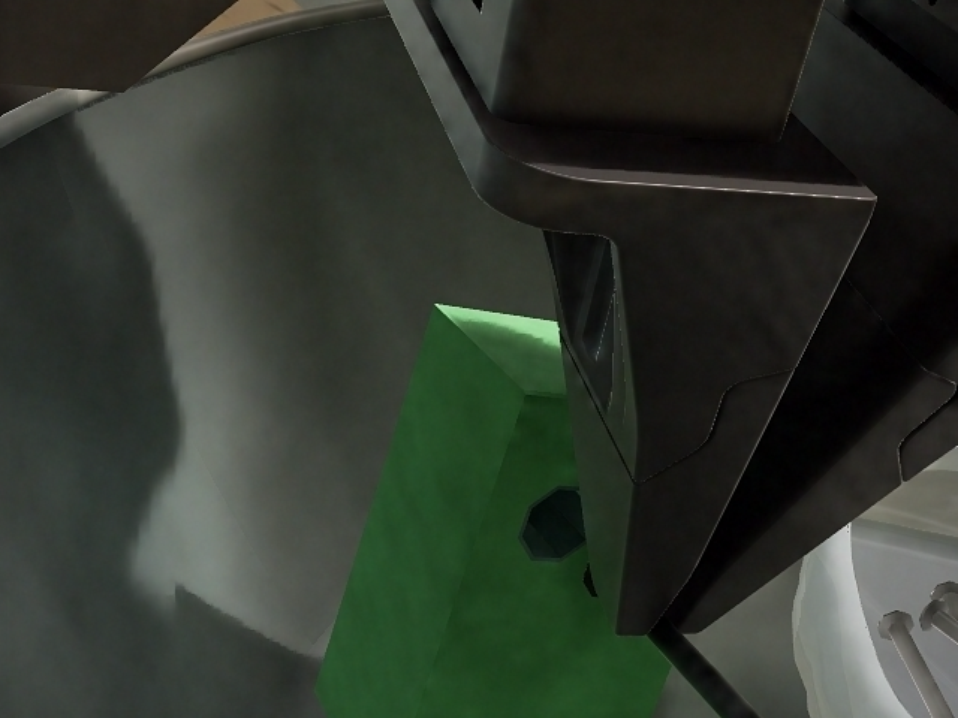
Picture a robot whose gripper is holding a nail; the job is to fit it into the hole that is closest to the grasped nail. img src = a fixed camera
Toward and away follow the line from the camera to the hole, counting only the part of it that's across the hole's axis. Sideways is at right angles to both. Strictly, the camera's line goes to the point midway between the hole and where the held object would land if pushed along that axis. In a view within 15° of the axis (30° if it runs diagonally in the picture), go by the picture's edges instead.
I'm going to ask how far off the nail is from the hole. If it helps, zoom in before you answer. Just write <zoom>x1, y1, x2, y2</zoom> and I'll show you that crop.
<zoom>410, 350, 760, 700</zoom>
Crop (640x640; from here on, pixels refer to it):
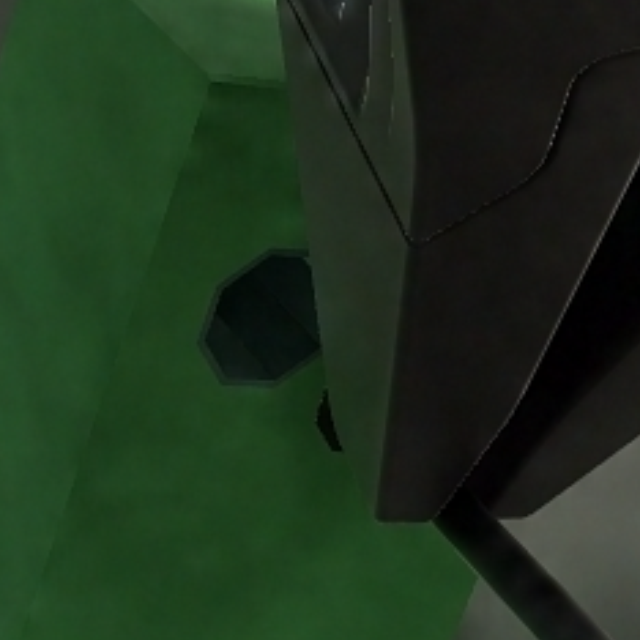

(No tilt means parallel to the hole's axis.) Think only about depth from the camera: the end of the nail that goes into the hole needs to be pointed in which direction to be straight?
Toward the camera
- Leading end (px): [356, 407]
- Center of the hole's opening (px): [273, 318]
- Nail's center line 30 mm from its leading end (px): [533, 596]
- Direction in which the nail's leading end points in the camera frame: [-0.26, -0.22, 0.94]
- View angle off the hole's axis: 43°

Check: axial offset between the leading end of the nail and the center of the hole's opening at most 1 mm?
No
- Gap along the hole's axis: 12 mm
